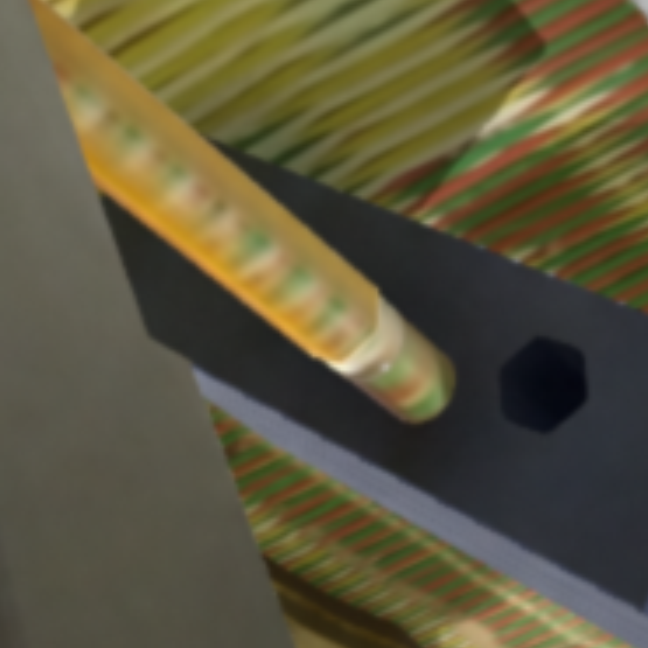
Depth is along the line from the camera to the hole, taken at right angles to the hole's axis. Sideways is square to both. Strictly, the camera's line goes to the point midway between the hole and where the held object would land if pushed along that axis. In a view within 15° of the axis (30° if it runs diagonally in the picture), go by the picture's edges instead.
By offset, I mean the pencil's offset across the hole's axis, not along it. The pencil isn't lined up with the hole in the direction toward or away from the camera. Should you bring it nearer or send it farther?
Nearer

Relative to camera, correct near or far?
Near

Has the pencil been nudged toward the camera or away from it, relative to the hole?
Away from it

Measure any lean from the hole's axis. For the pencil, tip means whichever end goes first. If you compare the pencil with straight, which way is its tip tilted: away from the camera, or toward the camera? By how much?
Toward the camera, 6 degrees

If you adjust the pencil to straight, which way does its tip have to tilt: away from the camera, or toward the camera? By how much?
Away from the camera, 6 degrees

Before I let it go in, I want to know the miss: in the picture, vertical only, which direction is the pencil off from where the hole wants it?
Down

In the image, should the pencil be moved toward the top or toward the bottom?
Top
